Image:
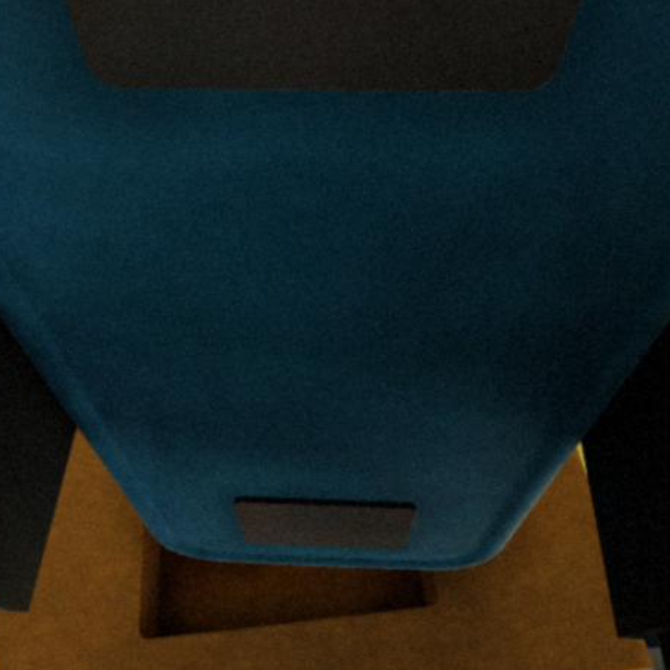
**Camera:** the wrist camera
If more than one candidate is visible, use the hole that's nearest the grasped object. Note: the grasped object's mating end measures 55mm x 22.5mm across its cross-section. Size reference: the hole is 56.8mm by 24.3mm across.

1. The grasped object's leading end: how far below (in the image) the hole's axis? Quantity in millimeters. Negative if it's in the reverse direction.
-5.8

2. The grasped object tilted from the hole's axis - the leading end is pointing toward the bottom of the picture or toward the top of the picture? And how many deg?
Down, 5°

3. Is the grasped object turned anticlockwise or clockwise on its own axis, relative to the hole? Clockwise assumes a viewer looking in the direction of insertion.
Clockwise

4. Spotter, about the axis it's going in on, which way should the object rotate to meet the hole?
Counterclockwise
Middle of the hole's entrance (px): [285, 557]
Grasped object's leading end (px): [327, 507]
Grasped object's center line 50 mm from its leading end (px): [327, 325]
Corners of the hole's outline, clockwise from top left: [143, 514], [415, 484], [440, 605], [138, 640]
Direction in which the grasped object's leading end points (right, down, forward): [0.02, 0.55, 0.83]
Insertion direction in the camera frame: [0.01, 0.48, 0.88]

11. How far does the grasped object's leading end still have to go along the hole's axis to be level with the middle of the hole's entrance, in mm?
Hard to tell from nearly end-on: roughly 10 to 23 mm. A side view would settle it.
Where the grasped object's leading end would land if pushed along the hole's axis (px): [327, 528]
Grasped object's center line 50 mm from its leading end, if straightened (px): [330, 359]
